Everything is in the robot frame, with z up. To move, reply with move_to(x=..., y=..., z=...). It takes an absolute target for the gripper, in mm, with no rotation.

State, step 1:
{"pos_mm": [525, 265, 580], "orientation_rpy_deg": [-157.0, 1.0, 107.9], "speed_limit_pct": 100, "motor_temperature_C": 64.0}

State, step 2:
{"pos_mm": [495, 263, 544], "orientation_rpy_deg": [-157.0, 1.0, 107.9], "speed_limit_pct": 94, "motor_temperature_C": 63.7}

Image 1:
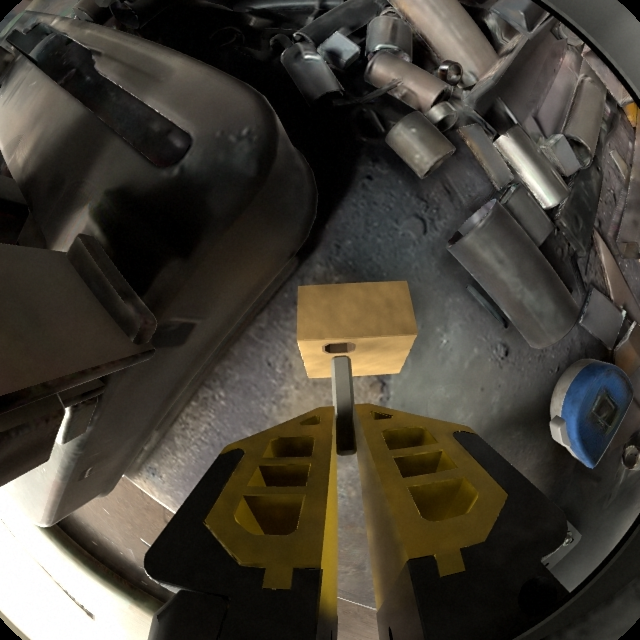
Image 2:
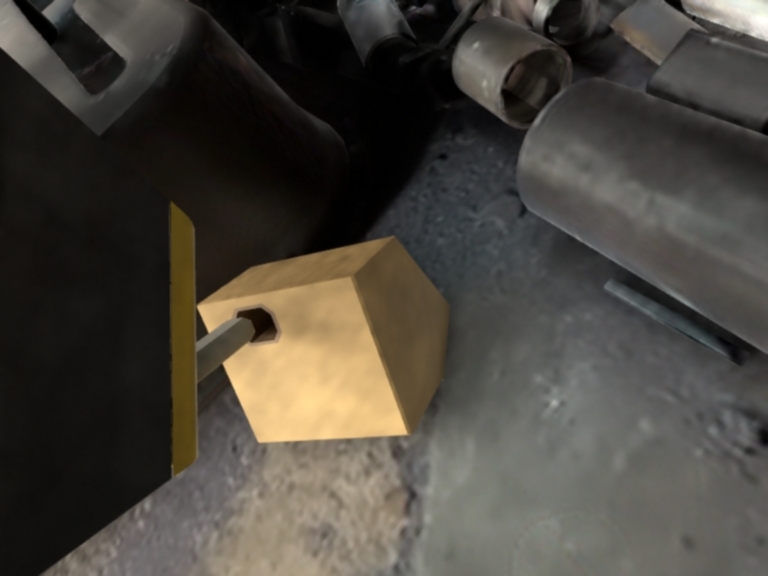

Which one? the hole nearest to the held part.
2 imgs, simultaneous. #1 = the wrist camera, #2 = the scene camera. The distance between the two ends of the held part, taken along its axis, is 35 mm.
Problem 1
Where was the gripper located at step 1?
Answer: [525, 265, 580]
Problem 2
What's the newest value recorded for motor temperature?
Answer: 63.7 C
